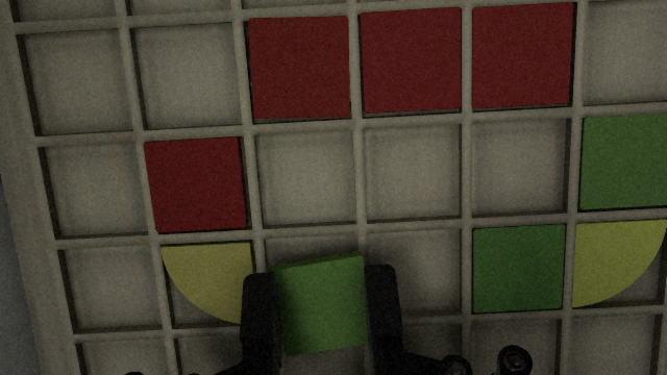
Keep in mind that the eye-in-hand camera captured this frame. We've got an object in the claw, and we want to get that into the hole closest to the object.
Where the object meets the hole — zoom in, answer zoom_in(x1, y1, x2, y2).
zoom_in(230, 185, 420, 375)
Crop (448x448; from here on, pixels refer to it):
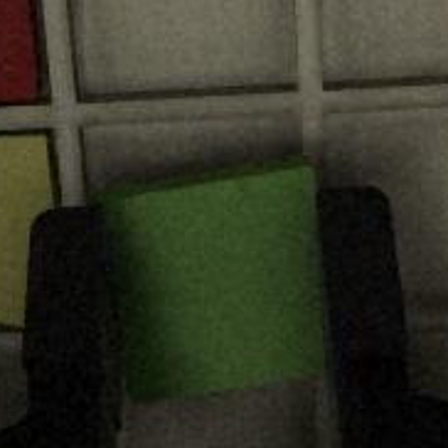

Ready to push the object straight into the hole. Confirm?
No. Turn the object 7° clockwise, as seen from its tail end. Shift the object 3.1 mm left and 2.9 mm to the near side. Then slide it straight in.

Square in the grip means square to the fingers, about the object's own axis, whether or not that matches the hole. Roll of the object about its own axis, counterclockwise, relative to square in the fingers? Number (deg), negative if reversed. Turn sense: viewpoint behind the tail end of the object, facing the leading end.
6

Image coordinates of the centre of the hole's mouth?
[196, 224]

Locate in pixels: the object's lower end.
[219, 274]

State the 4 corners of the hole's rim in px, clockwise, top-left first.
[77, 125], [301, 113], [311, 318], [95, 329]

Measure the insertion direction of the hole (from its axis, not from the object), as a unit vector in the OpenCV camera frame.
[0.00, -0.24, 0.97]

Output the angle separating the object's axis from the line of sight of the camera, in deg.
26

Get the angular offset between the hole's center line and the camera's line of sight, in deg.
24

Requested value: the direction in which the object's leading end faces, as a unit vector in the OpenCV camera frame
[-0.01, -0.24, 0.97]

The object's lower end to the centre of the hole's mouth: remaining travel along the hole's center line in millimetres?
7.4 mm

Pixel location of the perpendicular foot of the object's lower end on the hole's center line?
[194, 250]

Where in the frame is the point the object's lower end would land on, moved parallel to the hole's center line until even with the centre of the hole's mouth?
[220, 247]
